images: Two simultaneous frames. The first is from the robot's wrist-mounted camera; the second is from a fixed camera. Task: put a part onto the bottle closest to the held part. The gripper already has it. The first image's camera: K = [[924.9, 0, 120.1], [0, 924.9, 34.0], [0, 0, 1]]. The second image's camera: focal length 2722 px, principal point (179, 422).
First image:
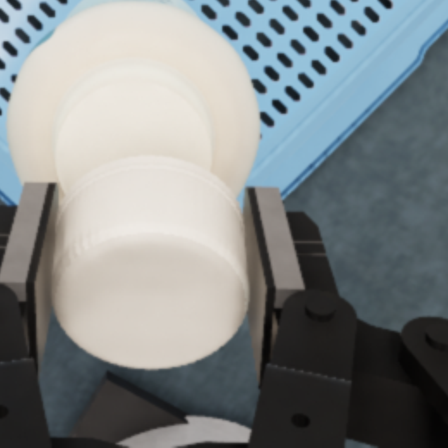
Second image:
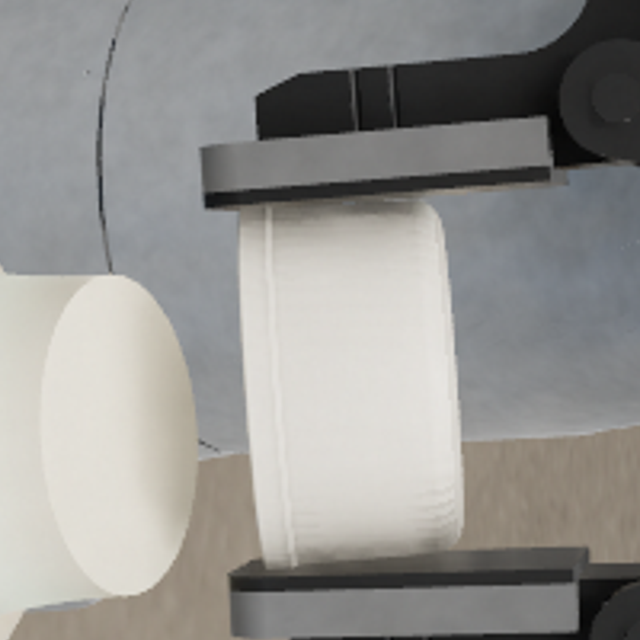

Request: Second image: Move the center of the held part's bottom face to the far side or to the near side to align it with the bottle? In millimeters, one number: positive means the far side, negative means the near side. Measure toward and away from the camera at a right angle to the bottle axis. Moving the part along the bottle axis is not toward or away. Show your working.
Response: The second image: leading end at (253, 388), bottle at (122, 434)
The first image: leading end at (149, 230), bottle at (133, 158)
Let g be the gap along the axis, d the offset away from the second image's camera, and s the offset downward in the second image
s ≈ -4.1 mm
In the second image it looks 14.6 mm out along the axis: 0.87 g + 0.49 d = 14.6
In the first image it looks 15.1 mm out along the axis: 0.25 g + 0.97 d - 0.06 s = 15.1
Solving: g = 9.5 mm, d = 12.9 mm
Answer: -12.9
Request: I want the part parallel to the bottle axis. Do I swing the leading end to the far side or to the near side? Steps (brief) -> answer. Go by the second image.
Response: If it were straight, the part would be seen about 64° from end-on
It's seen about 87° from end-on
Its rear end leans 87 - 64 = 23° to the far side, so its leading end points to the near side
Answer: far side
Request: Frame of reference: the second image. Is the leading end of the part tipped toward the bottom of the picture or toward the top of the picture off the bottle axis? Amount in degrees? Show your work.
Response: Leading end at (253, 388)
20 mm back along its center line: (435, 375)
If it were straight, that would be at (421, 377)
The difference has a component of 1.6 px toward the top of the picture
At about 9.26 px/mm, that's 1.6 / 9.26 = 0.2 mm
Its rear end leans asin(0.2 / 20) = 1° that way, so its leading end points toward the bottom of the picture
Answer: down, 1°
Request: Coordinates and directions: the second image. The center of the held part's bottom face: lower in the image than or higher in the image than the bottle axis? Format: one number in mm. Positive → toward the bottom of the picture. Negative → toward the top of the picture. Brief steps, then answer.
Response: Leading end at (253, 388), bottle at (122, 434)
Gap along the axis ≈ 9.5 mm
Pushed straight on, it lands at (176, 393)
Its miss has a component of 37.6 px toward the top of the picture
Scale that way ≈ 9.13 px/mm
Offset = 37.6 / 9.13 = 4.1 mm
Answer: -4.1
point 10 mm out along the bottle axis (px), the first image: (133, 170)
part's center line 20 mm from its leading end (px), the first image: (150, 301)
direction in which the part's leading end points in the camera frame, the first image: [0.02, -0.51, 0.86]
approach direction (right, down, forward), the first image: [0.01, -0.12, 0.99]
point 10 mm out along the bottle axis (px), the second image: (205, 430)
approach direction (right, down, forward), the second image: [-0.88, 0.05, 0.47]
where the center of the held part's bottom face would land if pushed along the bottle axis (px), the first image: (148, 216)
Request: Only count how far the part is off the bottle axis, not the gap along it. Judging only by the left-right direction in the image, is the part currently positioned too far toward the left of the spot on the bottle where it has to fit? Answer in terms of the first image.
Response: No
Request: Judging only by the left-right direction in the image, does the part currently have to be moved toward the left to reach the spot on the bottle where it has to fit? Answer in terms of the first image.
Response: Yes
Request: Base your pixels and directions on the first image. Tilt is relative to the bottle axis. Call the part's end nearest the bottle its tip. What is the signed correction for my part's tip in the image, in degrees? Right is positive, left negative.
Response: -2°
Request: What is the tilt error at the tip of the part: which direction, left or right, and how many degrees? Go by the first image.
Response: Right, 2°
